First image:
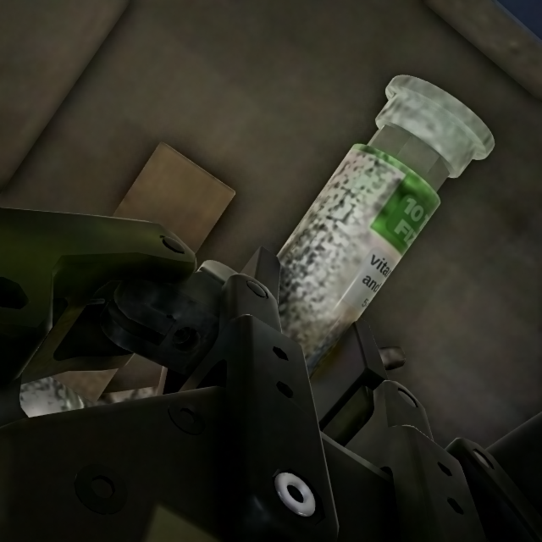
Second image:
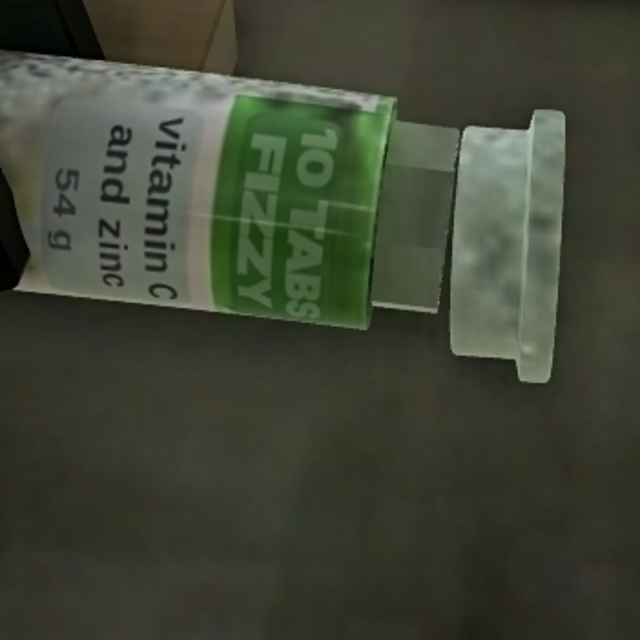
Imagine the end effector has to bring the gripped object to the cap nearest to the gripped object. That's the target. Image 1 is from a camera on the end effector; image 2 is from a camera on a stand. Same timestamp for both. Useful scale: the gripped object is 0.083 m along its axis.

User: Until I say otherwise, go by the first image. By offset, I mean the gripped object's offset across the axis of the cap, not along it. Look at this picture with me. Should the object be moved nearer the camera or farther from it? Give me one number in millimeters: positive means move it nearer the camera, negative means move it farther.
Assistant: -2.3 mm
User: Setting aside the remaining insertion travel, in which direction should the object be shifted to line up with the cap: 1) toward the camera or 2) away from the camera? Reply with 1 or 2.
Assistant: 2
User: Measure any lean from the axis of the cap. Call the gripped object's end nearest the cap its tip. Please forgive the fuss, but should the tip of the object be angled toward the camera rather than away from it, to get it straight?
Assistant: Yes
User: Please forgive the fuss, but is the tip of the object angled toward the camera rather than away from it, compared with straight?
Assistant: No
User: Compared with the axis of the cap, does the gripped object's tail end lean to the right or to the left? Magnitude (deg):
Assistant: 1° right
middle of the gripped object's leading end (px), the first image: [412, 151]
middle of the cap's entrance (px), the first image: [416, 148]
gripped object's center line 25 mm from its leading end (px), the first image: [360, 224]
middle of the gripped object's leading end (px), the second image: [448, 223]
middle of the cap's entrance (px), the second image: [460, 240]
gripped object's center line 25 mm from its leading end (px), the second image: [245, 198]
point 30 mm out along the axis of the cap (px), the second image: [219, 228]
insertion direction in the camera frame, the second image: [1.00, 0.05, 0.04]
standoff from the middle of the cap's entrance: 1.5 mm
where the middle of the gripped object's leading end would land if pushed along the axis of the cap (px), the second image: [460, 223]
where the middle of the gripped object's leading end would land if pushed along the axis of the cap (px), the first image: [416, 146]
